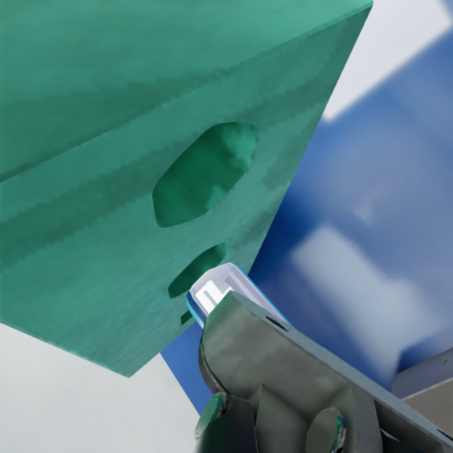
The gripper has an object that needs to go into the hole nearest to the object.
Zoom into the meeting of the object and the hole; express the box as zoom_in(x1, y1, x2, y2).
zoom_in(140, 220, 260, 340)
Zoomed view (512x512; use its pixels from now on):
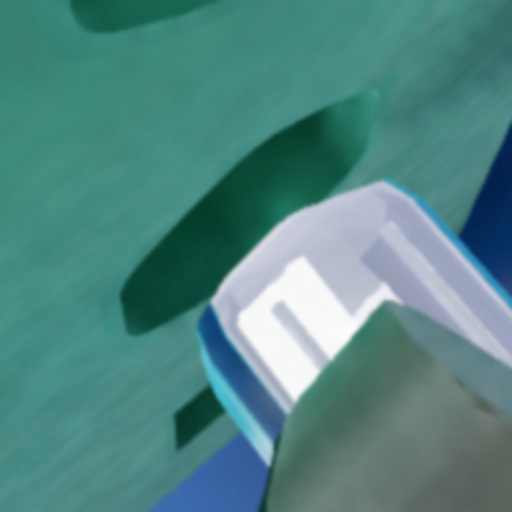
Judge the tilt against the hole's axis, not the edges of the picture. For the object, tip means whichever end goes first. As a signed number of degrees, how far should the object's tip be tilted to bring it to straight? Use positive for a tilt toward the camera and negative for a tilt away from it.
+6°
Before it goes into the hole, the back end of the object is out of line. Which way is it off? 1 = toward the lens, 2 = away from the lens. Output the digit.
1
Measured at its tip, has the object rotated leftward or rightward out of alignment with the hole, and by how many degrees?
Rightward, 2°
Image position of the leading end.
x=284, y=254
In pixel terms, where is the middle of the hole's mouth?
x=254, y=214
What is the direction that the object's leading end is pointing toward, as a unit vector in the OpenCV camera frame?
[-0.63, -0.67, 0.40]
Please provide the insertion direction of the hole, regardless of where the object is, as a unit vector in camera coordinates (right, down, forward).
[-0.67, -0.68, 0.30]
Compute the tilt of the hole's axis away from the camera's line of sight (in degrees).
75
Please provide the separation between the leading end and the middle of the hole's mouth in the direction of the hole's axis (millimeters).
4.4
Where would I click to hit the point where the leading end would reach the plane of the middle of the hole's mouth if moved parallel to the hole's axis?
x=250, y=216
